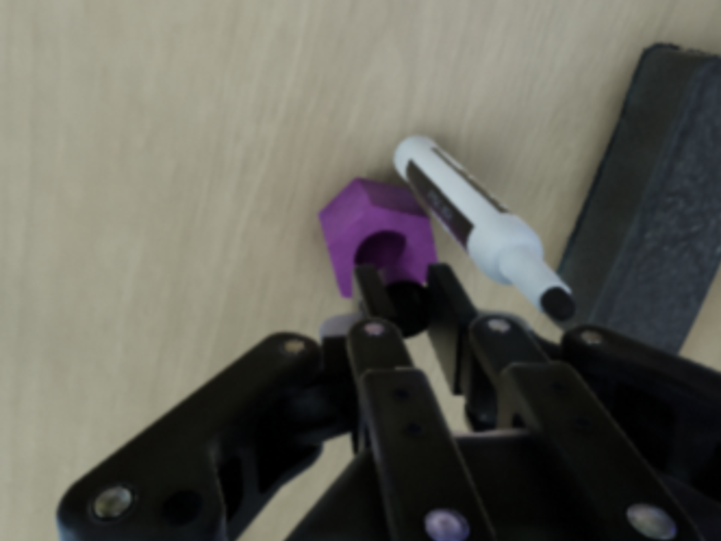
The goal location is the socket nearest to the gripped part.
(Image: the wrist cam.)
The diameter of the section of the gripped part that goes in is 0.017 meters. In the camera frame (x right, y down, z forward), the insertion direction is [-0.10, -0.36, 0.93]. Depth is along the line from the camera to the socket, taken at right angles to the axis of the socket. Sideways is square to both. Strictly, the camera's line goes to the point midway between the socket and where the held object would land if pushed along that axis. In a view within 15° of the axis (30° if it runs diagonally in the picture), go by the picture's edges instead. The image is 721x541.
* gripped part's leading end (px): (392, 286)
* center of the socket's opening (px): (384, 258)
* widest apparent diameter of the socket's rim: 62 px
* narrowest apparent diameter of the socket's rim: 54 px
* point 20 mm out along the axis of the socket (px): (397, 285)
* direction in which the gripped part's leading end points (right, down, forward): [-0.01, -0.17, 0.99]
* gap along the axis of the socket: 18.7 mm
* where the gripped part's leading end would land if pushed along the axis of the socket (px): (381, 261)
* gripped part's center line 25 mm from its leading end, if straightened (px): (412, 328)
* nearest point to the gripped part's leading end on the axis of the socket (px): (397, 283)
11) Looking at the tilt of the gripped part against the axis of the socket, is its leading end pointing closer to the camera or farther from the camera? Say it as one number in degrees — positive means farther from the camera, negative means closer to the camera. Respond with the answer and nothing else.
13
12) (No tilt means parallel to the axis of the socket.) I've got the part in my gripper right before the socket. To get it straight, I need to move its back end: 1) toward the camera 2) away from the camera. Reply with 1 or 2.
2
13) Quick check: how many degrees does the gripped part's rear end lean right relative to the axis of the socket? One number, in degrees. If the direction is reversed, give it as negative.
0
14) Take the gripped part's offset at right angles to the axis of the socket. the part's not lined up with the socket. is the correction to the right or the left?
to the right
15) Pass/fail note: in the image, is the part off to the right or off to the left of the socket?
Off to the left
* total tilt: 13°
